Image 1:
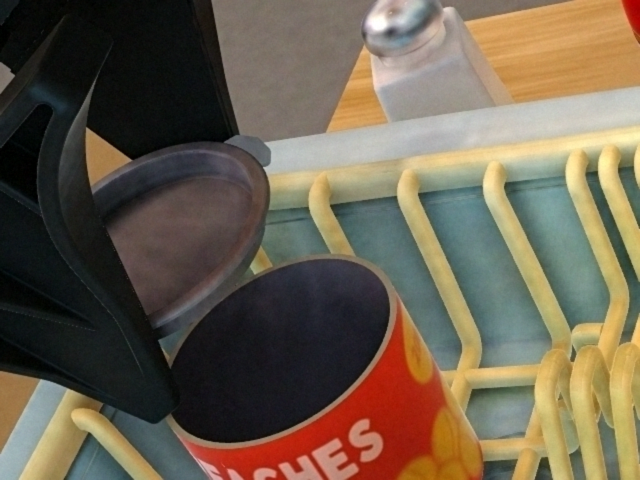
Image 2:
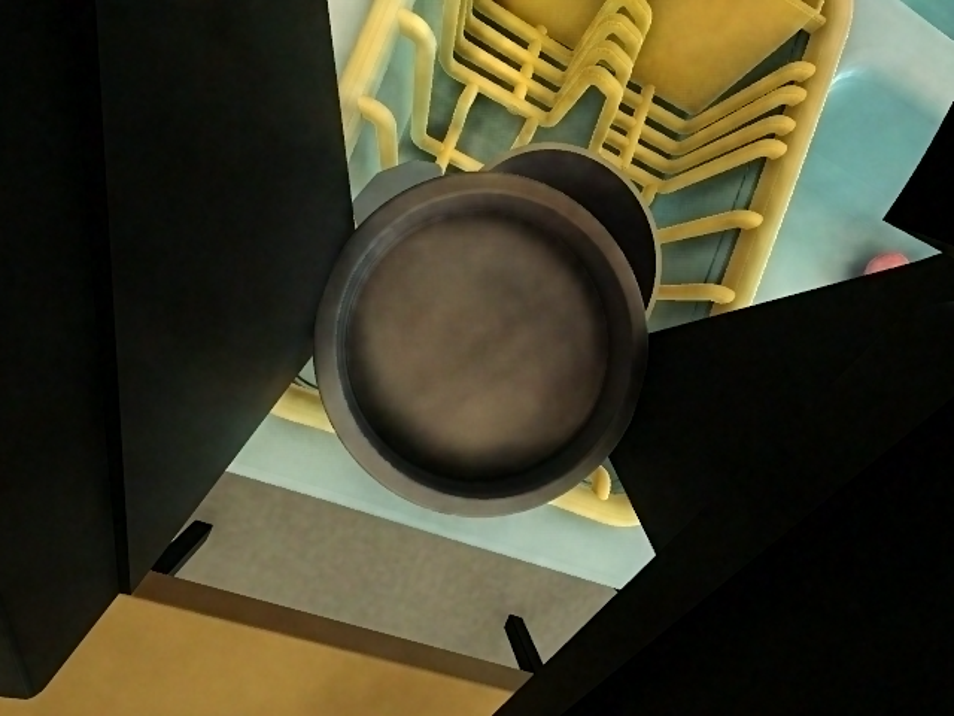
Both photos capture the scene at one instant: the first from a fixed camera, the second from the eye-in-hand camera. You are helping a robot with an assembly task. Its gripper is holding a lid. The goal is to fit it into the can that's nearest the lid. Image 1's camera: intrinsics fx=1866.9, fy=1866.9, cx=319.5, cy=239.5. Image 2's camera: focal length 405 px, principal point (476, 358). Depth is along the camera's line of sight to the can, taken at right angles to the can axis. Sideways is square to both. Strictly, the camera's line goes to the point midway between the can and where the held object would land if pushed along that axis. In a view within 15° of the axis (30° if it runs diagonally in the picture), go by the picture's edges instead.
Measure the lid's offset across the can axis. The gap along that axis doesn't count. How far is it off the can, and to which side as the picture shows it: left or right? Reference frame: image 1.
12.0 mm to the left

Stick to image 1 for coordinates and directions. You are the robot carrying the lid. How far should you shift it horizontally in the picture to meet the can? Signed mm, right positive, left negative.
+12.0 mm

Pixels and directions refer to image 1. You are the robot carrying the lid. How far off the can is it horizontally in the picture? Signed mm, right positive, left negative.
-12.0 mm

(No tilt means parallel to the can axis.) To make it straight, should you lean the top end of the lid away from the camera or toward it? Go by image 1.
away

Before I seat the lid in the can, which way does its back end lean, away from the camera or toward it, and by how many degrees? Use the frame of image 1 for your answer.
Toward the camera, by 1.7 degrees.

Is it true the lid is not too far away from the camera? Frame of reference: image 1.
No

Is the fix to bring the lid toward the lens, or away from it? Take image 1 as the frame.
Toward the lens, 30.0 mm.
